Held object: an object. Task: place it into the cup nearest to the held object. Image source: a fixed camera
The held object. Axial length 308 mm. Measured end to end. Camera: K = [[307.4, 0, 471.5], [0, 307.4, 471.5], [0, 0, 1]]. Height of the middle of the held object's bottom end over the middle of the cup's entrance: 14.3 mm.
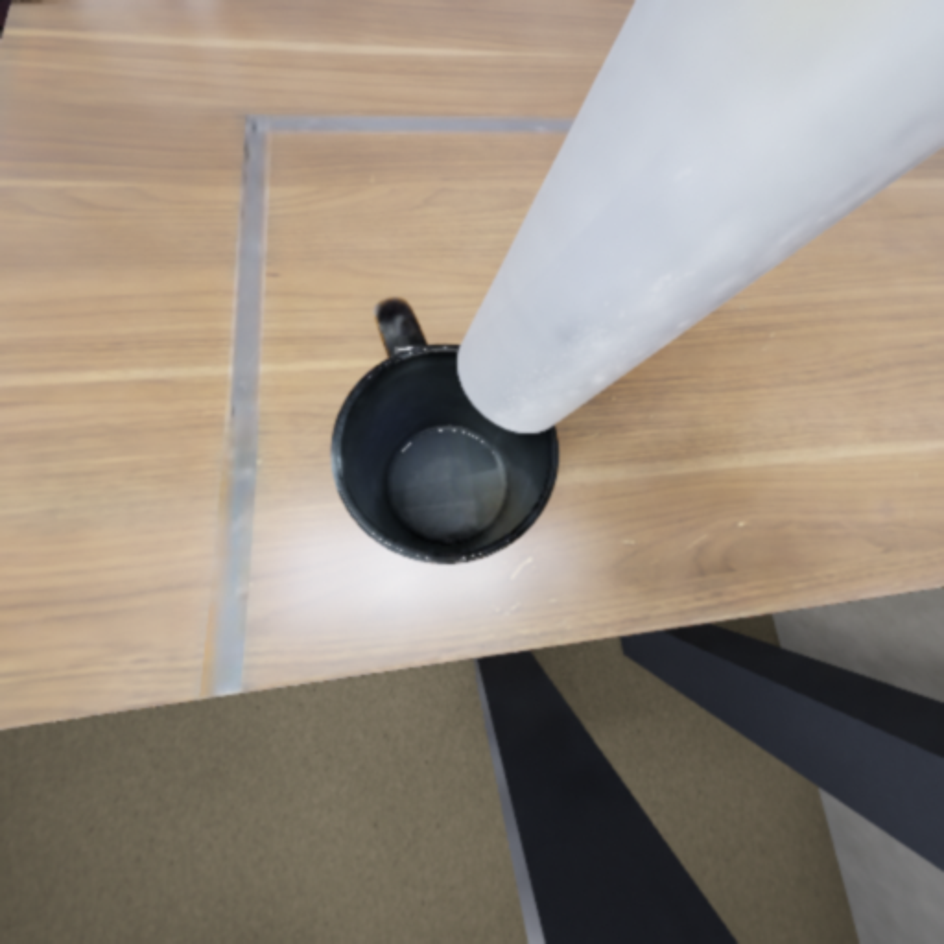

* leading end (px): (514, 378)
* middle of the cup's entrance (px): (448, 445)
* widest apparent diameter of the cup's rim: 215 px
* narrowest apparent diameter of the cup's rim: 205 px
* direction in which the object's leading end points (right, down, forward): [-0.37, 0.30, 0.88]
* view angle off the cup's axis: 16 deg
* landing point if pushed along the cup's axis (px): (506, 395)
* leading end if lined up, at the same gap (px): (448, 433)
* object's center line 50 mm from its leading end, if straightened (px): (563, 262)
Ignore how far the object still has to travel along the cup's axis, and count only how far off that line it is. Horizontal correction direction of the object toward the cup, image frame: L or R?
L
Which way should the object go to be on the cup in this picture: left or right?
left
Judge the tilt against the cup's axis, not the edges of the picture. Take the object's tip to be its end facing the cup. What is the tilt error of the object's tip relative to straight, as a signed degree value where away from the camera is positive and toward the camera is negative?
-11°
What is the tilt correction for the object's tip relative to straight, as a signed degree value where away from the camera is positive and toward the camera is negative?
+11°
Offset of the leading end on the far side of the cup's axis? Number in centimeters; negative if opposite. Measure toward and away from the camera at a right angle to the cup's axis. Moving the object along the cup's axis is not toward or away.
2.74
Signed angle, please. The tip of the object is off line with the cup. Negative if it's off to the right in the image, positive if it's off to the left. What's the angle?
15°
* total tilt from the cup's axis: 19 deg
